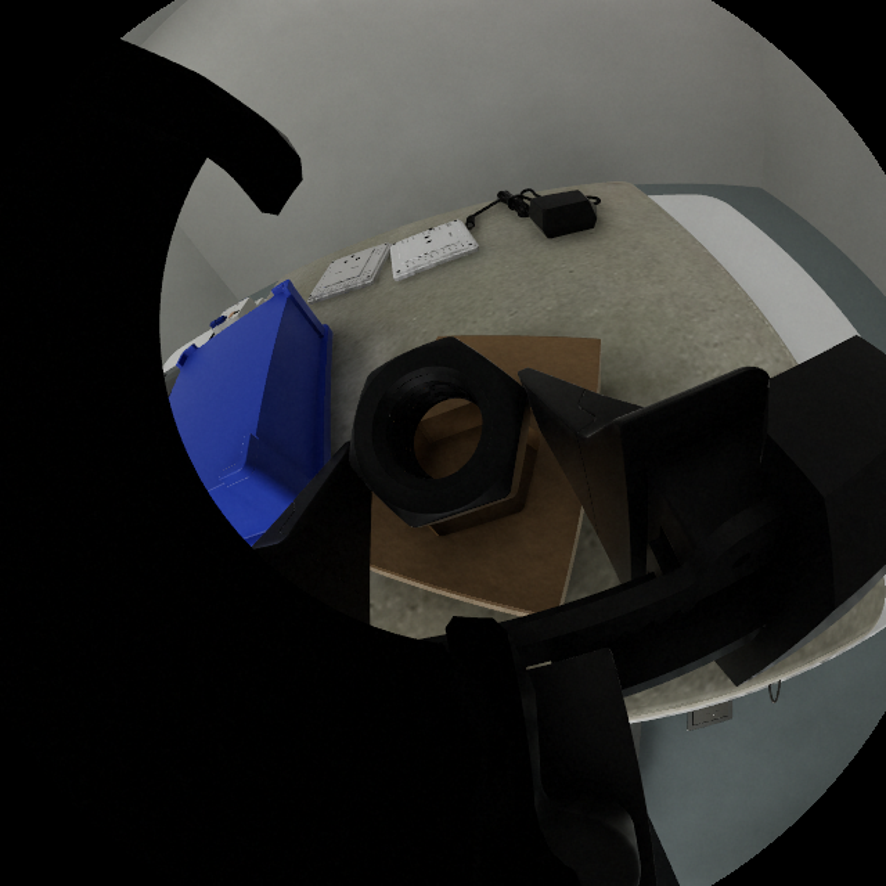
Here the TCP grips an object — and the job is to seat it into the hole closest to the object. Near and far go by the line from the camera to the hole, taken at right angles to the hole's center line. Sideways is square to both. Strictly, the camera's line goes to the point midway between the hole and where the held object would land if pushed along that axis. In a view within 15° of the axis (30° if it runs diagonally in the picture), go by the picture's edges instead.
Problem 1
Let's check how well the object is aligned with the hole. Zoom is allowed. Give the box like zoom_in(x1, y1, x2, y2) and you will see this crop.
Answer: zoom_in(300, 310, 610, 620)
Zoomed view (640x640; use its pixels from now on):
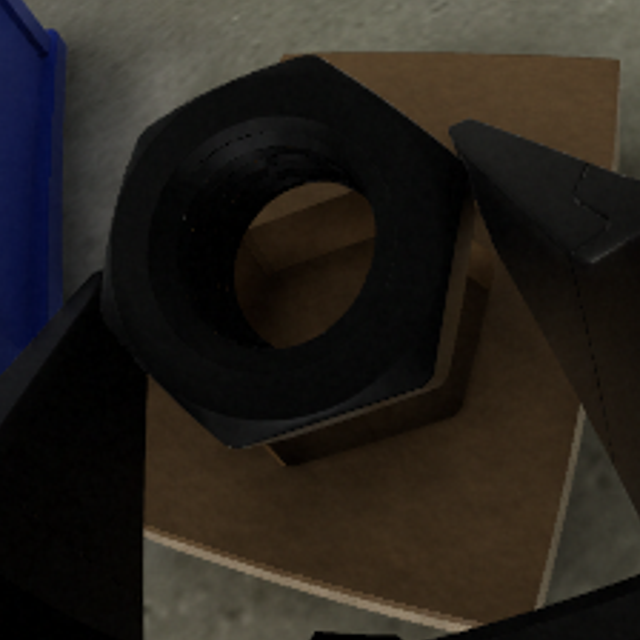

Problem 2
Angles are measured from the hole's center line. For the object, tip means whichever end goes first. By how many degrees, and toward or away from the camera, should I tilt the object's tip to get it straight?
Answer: 22 degrees, toward the camera.

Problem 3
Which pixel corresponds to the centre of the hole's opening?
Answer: (338, 312)

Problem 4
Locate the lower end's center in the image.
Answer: (317, 271)

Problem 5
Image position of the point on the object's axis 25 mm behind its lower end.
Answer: (274, 246)

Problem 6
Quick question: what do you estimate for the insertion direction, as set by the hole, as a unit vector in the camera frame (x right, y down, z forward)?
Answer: [0.32, 0.52, 0.79]

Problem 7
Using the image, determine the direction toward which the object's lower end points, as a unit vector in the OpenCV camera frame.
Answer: [0.29, 0.15, 0.95]

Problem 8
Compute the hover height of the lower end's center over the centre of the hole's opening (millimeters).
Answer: 13 mm

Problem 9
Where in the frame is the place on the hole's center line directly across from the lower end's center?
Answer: (318, 276)

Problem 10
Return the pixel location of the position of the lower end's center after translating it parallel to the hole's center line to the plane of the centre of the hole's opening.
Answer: (338, 307)

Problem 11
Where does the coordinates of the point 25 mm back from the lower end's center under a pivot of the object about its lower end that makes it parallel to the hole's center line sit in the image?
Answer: (269, 186)
